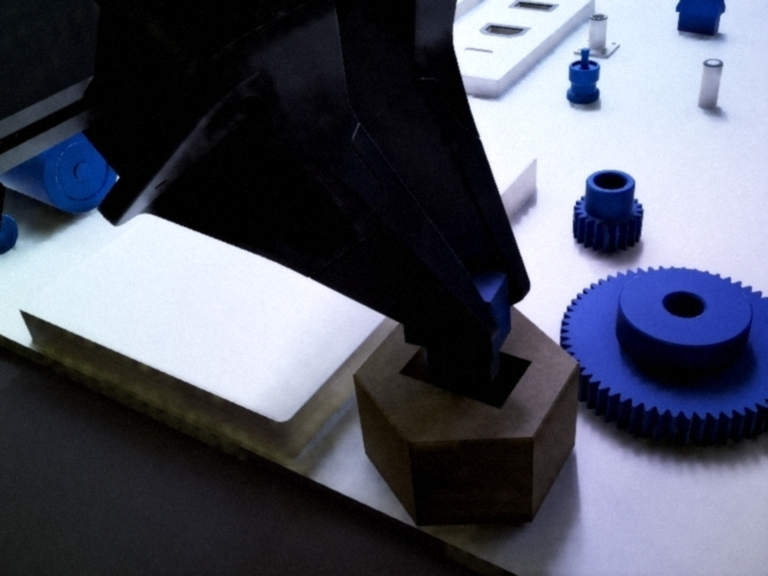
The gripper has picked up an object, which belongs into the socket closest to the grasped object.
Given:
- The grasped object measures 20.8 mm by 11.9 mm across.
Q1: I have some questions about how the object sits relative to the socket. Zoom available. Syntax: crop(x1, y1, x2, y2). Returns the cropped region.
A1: crop(350, 270, 600, 520)
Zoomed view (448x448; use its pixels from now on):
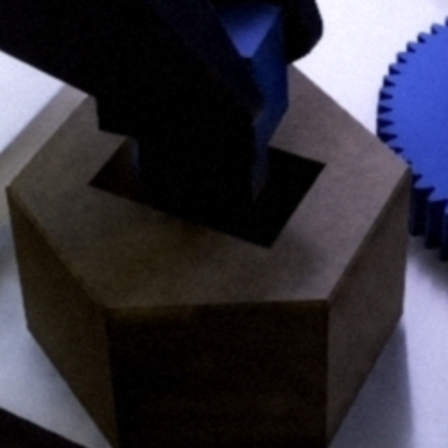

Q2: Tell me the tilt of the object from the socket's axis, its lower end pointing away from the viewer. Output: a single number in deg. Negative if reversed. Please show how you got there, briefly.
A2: Lower end at (198, 180)
10 mm back along its center line: (193, 119)
If it were straight, that would be at (195, 121)
The difference has a component of 2.2 px away from the viewer
At about 5.21 px/mm, that's 2.2 / 5.21 = 0.4 mm
Its tail end leans asin(0.4 / 10) = 2° that way, so its lower end points toward the viewer
=> -2

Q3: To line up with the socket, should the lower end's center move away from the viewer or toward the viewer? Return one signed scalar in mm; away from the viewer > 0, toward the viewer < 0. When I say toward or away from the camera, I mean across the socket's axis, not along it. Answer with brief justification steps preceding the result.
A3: Lower end at (198, 180), socket at (206, 174)
Gap along the axis ≈ 0.7 mm
Pushed straight in, it lands at (198, 184)
Its miss has a component of 9.9 px toward the viewer
Scale that way ≈ 5.27 px/mm
Offset = 9.9 / 5.27 = 1.9 mm
=> 1.9

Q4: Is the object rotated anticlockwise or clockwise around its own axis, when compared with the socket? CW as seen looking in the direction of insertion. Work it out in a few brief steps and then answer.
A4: Across its lower end, its midline runs from (139, 167) to (258, 194)
Matched to the socket, that would run from (142, 163) to (255, 198)
So it's rolled about 6° anticlockwise
=> anticlockwise

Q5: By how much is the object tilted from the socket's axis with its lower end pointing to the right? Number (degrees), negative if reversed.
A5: 1

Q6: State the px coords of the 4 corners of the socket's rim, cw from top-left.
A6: (150, 108), (326, 164), (269, 249), (87, 185)

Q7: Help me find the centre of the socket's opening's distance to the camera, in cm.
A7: 19.7 cm

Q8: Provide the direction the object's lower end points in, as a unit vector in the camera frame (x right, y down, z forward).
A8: [0.11, 0.82, 0.56]

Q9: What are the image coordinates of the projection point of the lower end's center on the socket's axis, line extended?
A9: (206, 170)
